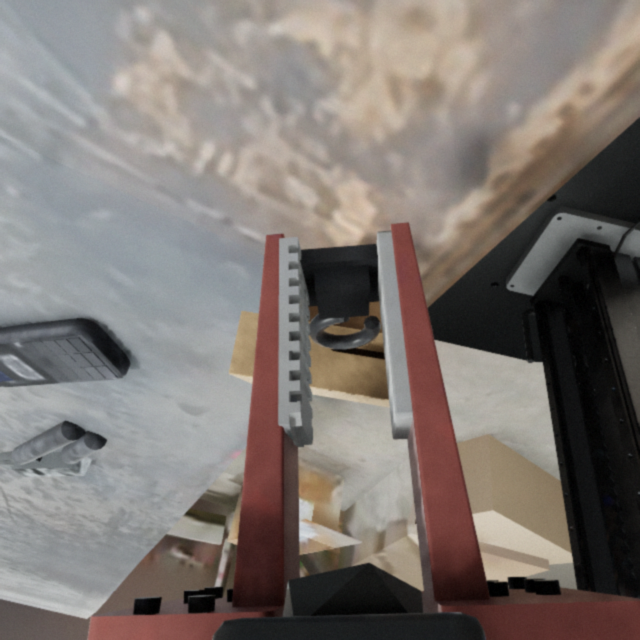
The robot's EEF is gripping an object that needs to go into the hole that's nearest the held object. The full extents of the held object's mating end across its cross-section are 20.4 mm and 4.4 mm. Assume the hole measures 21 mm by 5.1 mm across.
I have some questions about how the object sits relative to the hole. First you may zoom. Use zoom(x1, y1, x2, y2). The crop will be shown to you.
zoom(250, 210, 460, 420)
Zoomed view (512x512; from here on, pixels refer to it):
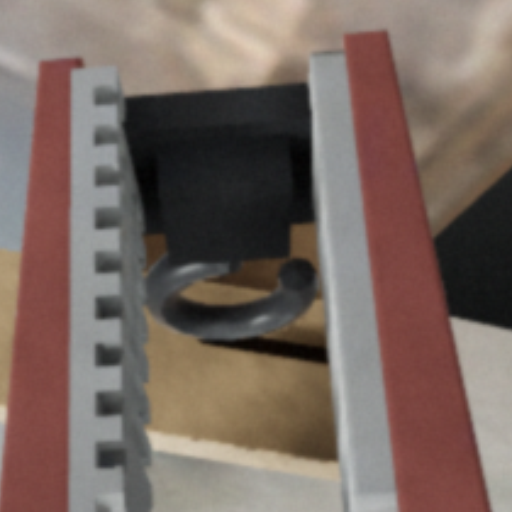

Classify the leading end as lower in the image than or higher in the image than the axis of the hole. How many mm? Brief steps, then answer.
Leading end at (232, 330), hole at (271, 335)
Gap along the axis ≈ 5.2 mm
Pushed straight in, it lands at (231, 336)
Its miss has a component of 1.6 px toward the bottom of the picture
Scale that way ≈ 7.92 px/mm
Offset = 1.6 / 7.92 = 0.2 mm
=> 0.2 mm lower

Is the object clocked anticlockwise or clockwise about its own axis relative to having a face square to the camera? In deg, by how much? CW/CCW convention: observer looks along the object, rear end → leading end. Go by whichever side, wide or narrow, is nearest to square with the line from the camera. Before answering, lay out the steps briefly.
Across its leading end, its midline runs from (191, 333) to (272, 327)
Square to the camera, that would run from (191, 332) to (272, 328)
So it's rolled about 1° anticlockwise
=> 1° anticlockwise

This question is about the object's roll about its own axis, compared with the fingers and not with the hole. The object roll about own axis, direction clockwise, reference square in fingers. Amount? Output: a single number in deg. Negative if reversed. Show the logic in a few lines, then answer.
Across its leading end, its midline runs from (191, 333) to (272, 327)
Square in the fingers, that would run from (191, 332) to (272, 328)
So it's rolled about 1° anticlockwise
=> -1

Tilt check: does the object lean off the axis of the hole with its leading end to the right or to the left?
right

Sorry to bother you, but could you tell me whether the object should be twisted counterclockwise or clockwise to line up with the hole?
Clockwise

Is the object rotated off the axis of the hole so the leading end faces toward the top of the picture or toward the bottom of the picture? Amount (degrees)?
18° down

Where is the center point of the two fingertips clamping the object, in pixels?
(218, 112)

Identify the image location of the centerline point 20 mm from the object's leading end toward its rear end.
(227, 246)
